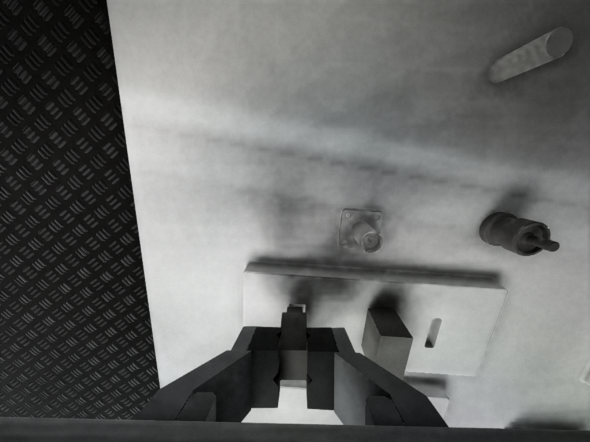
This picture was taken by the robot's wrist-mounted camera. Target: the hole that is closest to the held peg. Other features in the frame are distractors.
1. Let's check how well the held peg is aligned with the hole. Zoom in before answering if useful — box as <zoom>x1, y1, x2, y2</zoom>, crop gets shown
<zoom>210, 280, 360, 430</zoom>
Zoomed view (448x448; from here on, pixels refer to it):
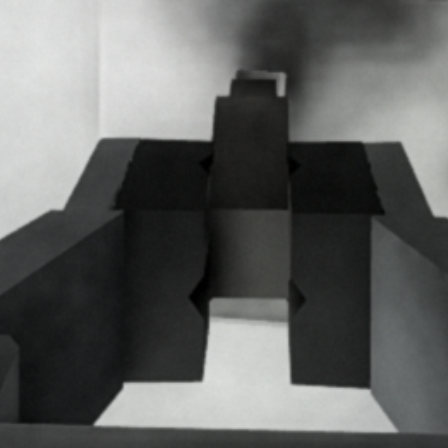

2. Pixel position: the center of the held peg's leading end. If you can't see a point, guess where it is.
(254, 140)

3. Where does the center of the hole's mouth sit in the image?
(257, 125)

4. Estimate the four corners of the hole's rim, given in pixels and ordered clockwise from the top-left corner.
(236, 69), (286, 73), (276, 178), (229, 174)

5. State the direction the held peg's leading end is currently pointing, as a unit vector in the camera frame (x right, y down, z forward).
[0.02, 0.02, 1.00]

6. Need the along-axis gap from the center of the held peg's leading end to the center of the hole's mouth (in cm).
0.34 cm

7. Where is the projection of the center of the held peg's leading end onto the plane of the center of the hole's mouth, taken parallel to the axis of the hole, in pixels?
(254, 123)

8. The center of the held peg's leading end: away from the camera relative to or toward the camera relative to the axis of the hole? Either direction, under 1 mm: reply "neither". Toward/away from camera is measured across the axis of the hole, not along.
neither

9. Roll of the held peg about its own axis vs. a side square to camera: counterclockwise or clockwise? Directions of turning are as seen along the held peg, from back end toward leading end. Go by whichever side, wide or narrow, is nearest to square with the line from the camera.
Counterclockwise

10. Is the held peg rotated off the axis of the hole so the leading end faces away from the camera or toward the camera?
Away

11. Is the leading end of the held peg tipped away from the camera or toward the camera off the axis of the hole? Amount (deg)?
Away, 16°

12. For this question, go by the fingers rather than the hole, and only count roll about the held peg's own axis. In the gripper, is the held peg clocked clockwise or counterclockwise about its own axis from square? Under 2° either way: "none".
none

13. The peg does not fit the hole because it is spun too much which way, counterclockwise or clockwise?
counterclockwise

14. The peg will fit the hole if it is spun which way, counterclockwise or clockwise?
clockwise
